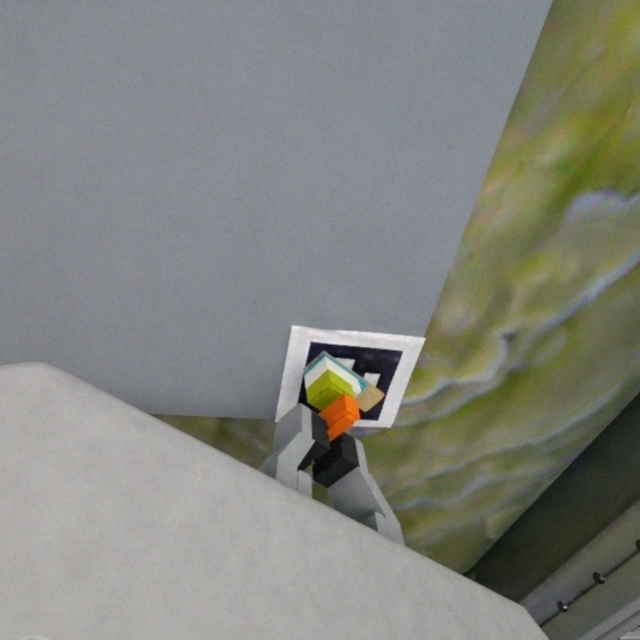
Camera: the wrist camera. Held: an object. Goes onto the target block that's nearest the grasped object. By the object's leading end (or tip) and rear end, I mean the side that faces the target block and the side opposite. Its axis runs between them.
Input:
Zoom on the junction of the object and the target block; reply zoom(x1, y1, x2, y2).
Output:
zoom(280, 360, 390, 470)
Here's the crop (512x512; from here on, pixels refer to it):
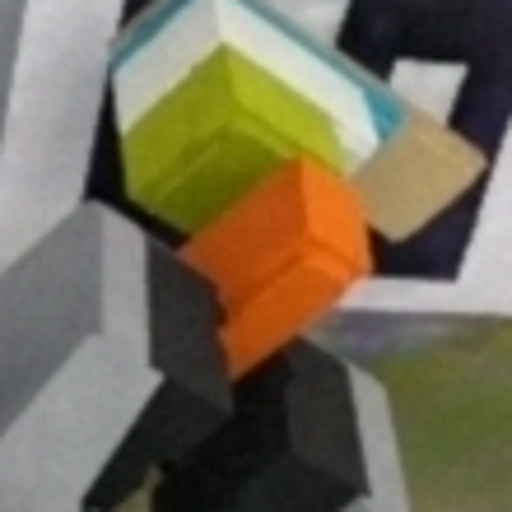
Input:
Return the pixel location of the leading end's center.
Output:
[214, 264]
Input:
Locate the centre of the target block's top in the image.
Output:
[241, 199]
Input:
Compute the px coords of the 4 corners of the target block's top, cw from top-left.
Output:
[142, 210], [240, 122], [339, 189], [243, 271]
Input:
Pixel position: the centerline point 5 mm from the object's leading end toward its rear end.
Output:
[215, 305]
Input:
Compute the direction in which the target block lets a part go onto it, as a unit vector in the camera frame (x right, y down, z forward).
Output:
[-0.12, -0.48, 0.87]
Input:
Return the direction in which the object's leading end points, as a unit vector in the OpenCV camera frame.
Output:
[-0.02, -0.51, 0.86]
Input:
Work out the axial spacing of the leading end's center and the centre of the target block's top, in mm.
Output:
5.9 mm
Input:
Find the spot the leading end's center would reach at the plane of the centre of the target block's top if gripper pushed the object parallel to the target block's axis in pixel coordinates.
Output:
[206, 221]
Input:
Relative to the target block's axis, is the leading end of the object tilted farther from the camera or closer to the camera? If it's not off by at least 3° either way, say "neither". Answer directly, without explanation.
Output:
neither
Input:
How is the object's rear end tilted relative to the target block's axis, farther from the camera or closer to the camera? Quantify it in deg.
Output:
0°
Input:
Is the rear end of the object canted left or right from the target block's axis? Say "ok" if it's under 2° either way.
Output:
left
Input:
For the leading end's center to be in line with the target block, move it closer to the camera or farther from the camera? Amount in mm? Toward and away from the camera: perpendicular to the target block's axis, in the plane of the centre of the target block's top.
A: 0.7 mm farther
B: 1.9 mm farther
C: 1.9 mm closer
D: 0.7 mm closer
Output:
C
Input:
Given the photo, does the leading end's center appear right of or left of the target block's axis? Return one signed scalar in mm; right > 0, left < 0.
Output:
-3.9
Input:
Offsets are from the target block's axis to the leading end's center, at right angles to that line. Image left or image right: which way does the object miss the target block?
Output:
Image left
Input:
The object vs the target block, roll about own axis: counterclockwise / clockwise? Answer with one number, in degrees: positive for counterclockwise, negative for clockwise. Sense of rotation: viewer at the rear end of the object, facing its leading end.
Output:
1
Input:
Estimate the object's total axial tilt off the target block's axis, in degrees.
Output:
6°
